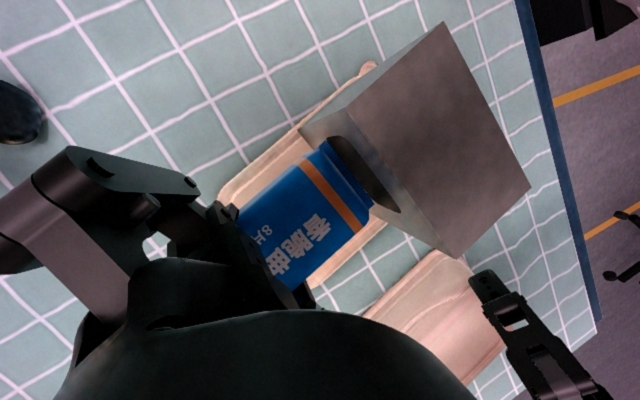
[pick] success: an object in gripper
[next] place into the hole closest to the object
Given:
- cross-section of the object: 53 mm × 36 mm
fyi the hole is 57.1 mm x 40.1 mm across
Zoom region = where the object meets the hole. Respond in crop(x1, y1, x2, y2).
crop(250, 60, 450, 260)
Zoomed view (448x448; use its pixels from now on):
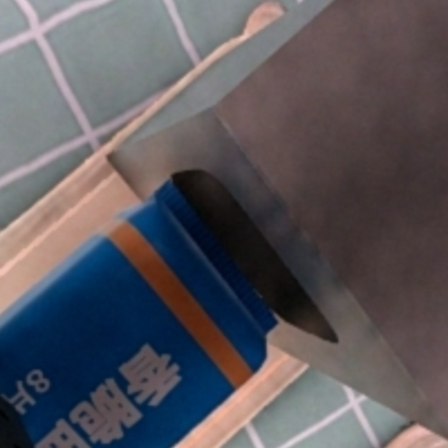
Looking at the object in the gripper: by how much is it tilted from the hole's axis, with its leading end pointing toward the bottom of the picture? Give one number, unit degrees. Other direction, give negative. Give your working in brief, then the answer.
Leading end at x=226, y=254
50 mm back along its center line: x=86, y=376
If it were straight, that would be at x=89, y=379
The difference has a component of 3.1 px toward the top of the picture
At about 3.76 px/mm, that's 3.1 / 3.76 = 0.8 mm
Its rear end leans asin(0.8 / 50) = 1° that way, so its leading end points toward the bottom of the picture
Answer: 1
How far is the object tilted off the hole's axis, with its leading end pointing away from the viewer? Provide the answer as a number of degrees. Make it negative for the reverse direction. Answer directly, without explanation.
0
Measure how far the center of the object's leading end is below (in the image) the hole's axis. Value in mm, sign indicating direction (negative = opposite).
-4.9
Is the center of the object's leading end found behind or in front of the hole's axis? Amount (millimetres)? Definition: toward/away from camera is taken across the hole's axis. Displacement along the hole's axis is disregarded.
Can't tell exactly from this view: probably between 1.0 mm in front and 10.0 mm behind. I'd look again from closer, or from another side.
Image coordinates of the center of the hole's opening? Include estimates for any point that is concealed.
x=250, y=256
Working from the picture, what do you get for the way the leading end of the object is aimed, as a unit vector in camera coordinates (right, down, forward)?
[0.75, -0.66, 0.07]
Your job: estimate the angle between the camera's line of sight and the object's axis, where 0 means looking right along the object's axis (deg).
77°
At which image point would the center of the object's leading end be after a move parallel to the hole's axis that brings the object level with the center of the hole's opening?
x=235, y=246
